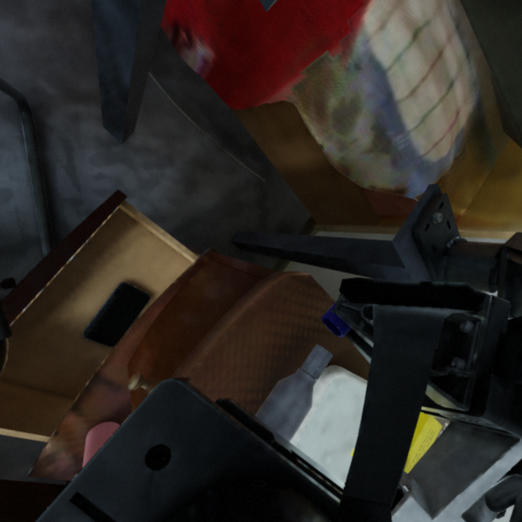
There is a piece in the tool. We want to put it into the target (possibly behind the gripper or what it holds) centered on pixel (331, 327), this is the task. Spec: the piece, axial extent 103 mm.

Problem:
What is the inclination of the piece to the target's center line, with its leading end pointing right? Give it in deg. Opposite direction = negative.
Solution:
-9
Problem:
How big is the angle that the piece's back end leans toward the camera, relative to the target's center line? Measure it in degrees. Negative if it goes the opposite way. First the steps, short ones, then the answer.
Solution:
If it were straight, the piece would be seen about 79° from end-on
It's seen about 82° from end-on
Its back end leans 82 - 79 = 3° away from the camera, so its leading end points toward the camera
Final answer: -3
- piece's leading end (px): (324, 350)
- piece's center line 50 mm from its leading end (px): (279, 418)
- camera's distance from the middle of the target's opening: 15.7 cm
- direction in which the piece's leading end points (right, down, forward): [0.57, -0.79, 0.23]
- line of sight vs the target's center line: 74 degrees
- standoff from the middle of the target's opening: 10.9 mm
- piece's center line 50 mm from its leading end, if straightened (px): (269, 410)
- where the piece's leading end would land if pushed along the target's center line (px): (335, 338)
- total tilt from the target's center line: 10 degrees
